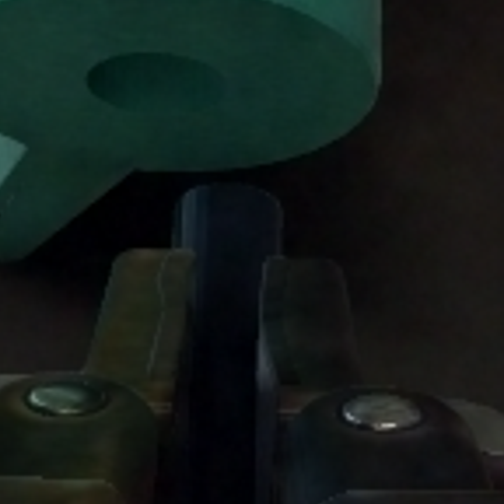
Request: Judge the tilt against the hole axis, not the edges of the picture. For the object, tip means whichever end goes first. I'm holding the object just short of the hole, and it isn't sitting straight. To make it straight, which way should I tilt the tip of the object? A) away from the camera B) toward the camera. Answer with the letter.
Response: B

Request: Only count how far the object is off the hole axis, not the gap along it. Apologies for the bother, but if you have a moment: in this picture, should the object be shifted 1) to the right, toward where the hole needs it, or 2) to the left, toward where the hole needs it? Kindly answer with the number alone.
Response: 2

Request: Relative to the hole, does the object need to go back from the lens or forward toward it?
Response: Forward toward the lens, 19.6 mm.

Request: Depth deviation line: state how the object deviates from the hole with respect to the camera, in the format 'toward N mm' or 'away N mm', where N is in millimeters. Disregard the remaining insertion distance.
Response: away 19.6 mm
